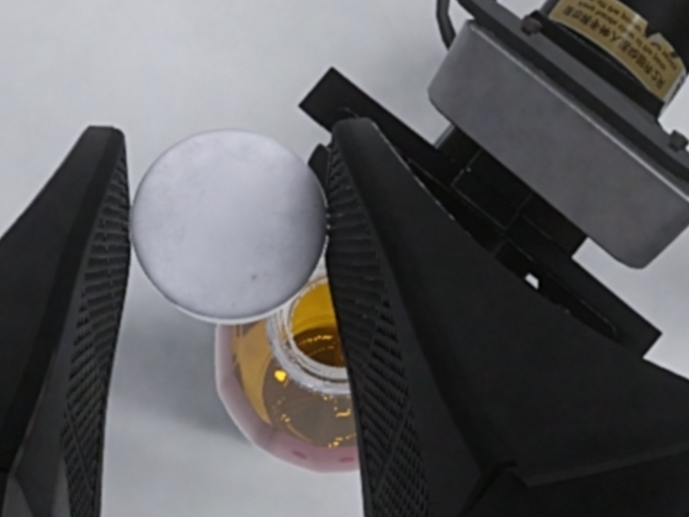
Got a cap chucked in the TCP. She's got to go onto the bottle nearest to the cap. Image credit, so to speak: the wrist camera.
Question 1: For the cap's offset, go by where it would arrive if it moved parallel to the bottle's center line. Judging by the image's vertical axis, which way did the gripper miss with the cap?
Up
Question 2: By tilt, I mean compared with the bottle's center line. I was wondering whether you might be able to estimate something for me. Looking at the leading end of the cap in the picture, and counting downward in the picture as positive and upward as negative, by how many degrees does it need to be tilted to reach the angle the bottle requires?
+6.3°
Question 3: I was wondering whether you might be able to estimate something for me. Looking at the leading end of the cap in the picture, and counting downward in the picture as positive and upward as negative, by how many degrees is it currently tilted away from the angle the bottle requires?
-6.3°
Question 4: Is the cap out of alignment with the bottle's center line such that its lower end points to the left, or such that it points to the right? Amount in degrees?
left, 5.9 degrees
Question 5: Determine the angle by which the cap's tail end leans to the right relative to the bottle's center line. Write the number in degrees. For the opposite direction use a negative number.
+5.9
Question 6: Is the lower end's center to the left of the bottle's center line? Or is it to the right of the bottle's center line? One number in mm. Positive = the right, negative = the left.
-18
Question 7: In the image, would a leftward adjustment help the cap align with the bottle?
No
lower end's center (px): [230, 234]
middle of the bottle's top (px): [341, 311]
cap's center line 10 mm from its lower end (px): [228, 223]
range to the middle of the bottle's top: 14.2 cm
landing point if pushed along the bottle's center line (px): [241, 260]
